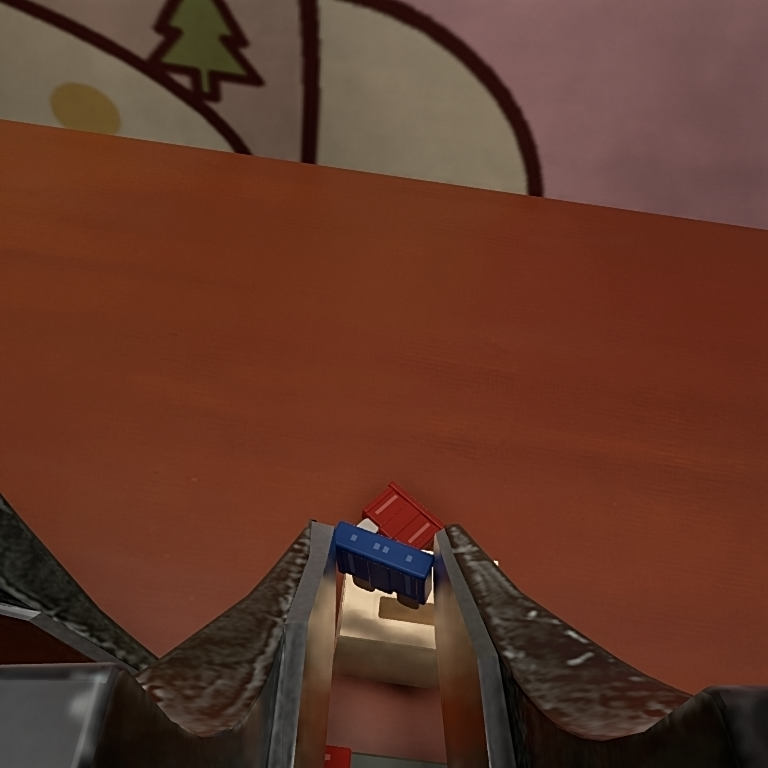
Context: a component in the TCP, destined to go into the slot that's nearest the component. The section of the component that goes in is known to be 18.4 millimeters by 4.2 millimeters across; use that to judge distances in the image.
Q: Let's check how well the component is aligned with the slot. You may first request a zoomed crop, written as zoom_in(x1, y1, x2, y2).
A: zoom_in(260, 430, 560, 730)
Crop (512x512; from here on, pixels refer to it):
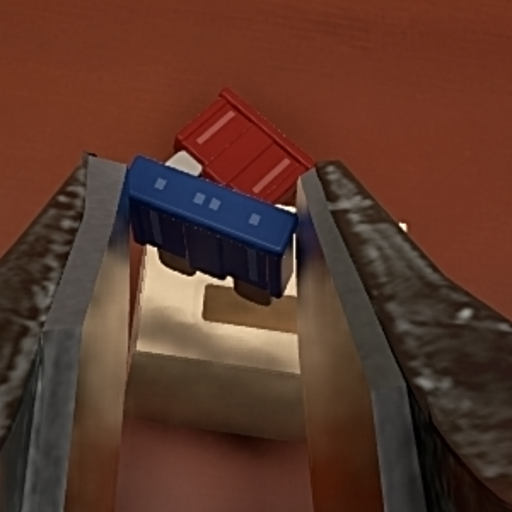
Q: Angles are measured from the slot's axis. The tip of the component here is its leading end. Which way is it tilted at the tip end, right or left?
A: right
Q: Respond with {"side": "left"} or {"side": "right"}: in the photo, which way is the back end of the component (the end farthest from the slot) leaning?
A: {"side": "left"}
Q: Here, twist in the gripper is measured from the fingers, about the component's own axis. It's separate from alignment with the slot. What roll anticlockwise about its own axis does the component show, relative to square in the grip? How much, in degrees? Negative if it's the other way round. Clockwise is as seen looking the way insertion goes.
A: -25
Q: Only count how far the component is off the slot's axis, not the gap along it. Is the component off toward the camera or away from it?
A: toward
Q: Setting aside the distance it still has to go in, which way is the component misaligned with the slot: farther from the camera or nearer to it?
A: Nearer
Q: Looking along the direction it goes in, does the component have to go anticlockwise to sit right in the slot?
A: Yes
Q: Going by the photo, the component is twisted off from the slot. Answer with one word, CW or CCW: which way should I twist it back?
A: CCW
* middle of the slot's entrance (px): (277, 312)
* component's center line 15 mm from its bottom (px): (209, 222)
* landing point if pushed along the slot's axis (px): (199, 341)
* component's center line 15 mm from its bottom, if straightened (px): (233, 223)
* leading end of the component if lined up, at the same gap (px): (299, 255)
